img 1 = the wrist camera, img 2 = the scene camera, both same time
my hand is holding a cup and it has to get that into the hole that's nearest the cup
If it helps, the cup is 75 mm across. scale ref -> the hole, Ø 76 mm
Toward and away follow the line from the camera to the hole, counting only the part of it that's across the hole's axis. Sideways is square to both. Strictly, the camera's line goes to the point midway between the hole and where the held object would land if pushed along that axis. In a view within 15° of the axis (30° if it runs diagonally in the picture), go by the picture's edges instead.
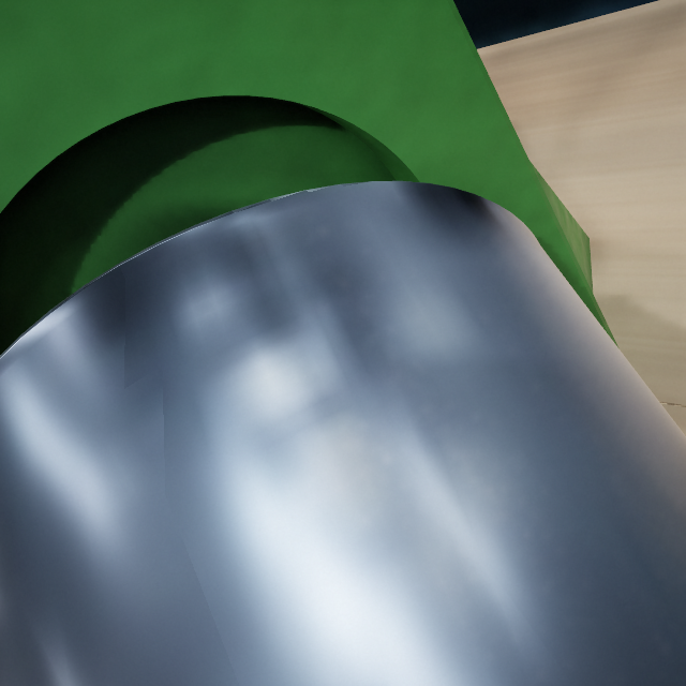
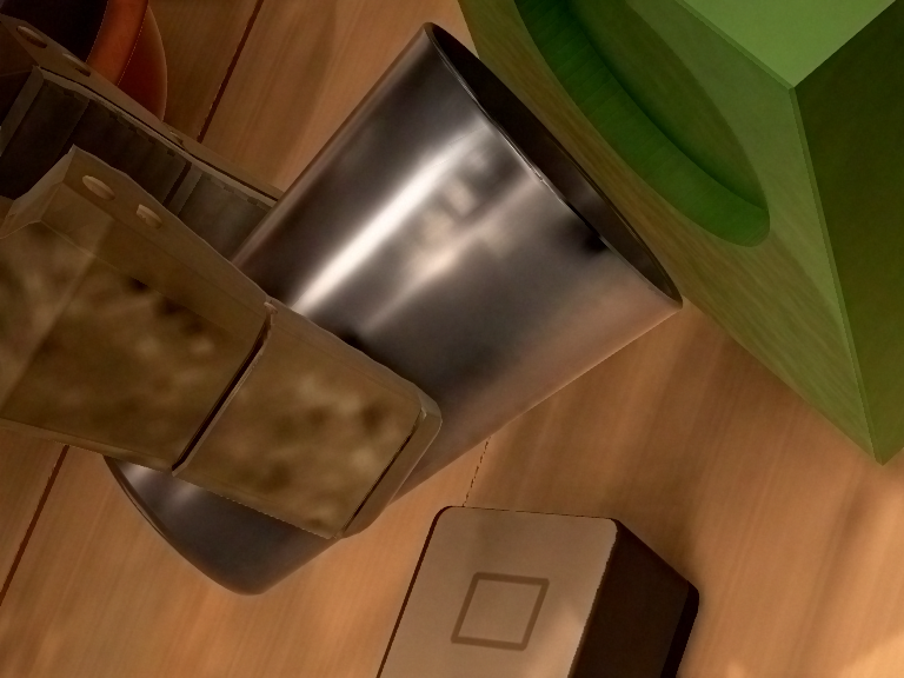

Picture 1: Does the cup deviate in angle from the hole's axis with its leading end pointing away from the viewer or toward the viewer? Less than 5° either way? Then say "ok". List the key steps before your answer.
If it were straight, the cup would be seen about 42° from end-on
It's seen about 62° from end-on
Its back end leans 62 - 42 = 20° away from the viewer, so its leading end points toward the viewer
So: toward
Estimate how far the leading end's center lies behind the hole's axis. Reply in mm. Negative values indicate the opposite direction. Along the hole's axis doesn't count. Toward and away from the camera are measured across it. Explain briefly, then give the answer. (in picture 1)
Picture 1: leading end at [294, 443], hole at [249, 362]
Picture 2: leading end at [557, 162], hole at [635, 96]
Let g be the gap along the axis, d the offset away from picture 1's camera, and s the offset to the right in picture 1
s ≈ -0.2 mm
In picture 1 it looks 11.7 mm out along the axis: 0.54 g + 0.84 d = 11.7
In picture 2 it looks 19.8 mm out along the axis: 0.96 g + 0.27 d - 0.08 s = 19.8
Solving: g = 20.4 mm, d = 0.8 mm
So: 0.8
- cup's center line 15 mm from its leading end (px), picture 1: [347, 551]
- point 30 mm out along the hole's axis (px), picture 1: [323, 488]
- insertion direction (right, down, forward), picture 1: [-0.41, -0.44, 0.80]
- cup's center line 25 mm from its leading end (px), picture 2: [462, 247]
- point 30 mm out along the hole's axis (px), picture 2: [521, 192]
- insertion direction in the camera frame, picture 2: [0.75, -0.64, 0.19]
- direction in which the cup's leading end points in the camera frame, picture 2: [0.74, -0.66, -0.15]
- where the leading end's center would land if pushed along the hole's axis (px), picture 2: [634, 97]
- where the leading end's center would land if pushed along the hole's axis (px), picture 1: [249, 366]
